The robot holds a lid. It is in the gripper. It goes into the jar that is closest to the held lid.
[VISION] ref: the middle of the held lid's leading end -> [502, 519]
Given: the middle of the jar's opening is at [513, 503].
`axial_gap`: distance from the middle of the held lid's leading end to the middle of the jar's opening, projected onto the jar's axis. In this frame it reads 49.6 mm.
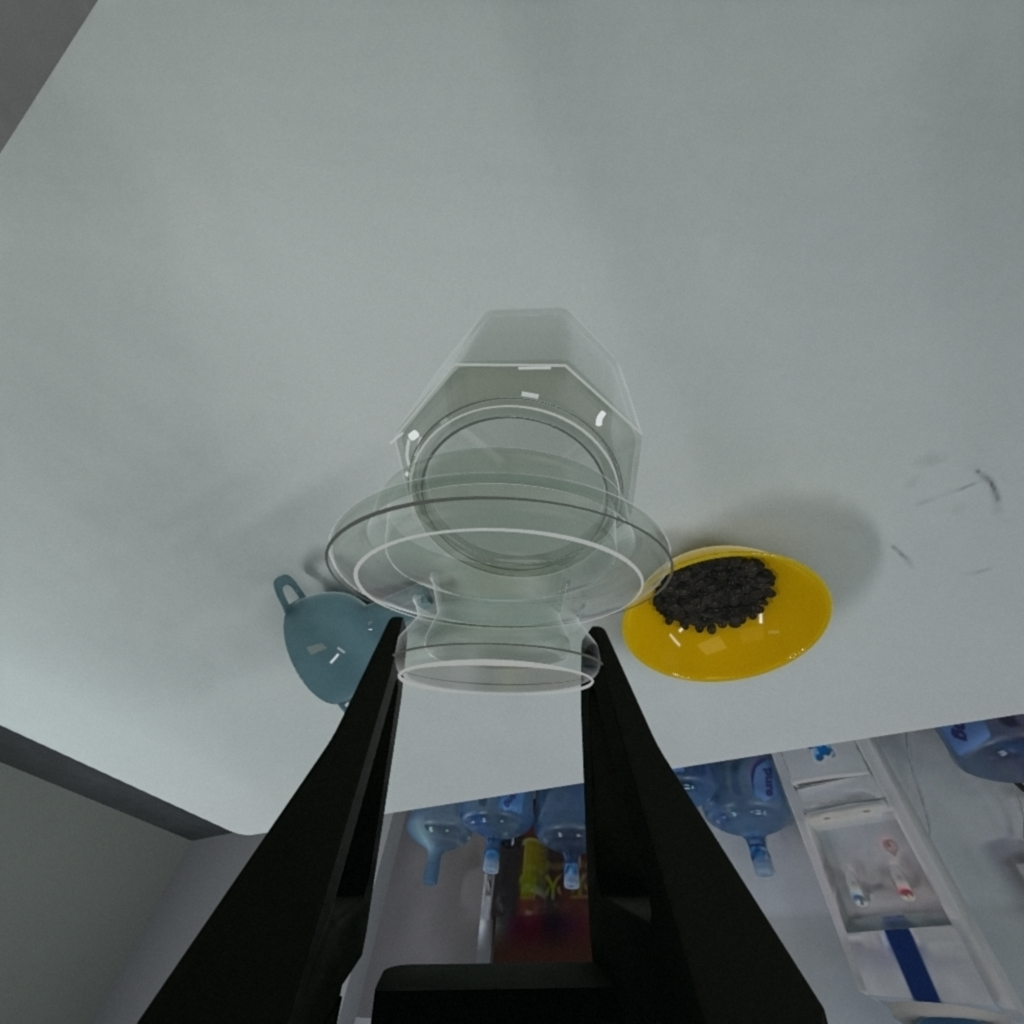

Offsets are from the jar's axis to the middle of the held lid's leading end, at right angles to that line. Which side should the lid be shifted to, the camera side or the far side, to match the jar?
The far side, 29.4 mm.
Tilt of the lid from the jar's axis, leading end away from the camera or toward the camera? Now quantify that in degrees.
toward, 22.9 deg
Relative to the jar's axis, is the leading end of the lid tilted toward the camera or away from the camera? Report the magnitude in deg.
toward, 22.9 deg
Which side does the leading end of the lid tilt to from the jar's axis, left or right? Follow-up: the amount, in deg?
left, 6.4 deg
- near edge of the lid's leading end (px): [520, 443]
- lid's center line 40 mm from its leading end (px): [497, 647]
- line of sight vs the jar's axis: 36.0 deg
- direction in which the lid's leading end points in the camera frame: [0.02, -0.87, 0.50]
